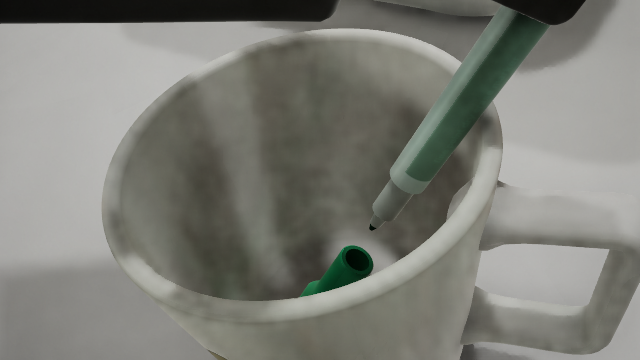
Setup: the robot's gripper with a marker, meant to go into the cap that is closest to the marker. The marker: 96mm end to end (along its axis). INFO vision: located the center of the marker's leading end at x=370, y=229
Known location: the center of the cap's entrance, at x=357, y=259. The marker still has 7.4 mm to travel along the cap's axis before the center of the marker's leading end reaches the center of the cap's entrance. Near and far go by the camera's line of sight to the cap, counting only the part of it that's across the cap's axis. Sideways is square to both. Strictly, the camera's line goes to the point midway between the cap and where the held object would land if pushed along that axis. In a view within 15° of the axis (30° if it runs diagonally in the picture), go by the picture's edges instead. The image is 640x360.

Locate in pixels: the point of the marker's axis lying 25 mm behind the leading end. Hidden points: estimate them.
x=414, y=169
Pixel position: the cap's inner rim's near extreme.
x=351, y=267
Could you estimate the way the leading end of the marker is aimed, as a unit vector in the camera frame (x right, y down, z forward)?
[-0.37, 0.65, 0.66]
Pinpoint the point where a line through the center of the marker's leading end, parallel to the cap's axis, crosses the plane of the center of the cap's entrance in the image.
x=359, y=245
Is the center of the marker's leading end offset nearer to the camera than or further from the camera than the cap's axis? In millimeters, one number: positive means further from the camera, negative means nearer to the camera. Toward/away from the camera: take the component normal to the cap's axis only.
5.0
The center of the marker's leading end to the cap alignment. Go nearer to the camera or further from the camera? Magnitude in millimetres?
5.0 mm nearer
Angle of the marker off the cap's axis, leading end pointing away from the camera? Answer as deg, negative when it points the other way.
-1
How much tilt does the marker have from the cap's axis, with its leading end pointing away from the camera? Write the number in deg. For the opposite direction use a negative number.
-1
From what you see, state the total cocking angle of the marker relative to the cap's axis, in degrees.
1
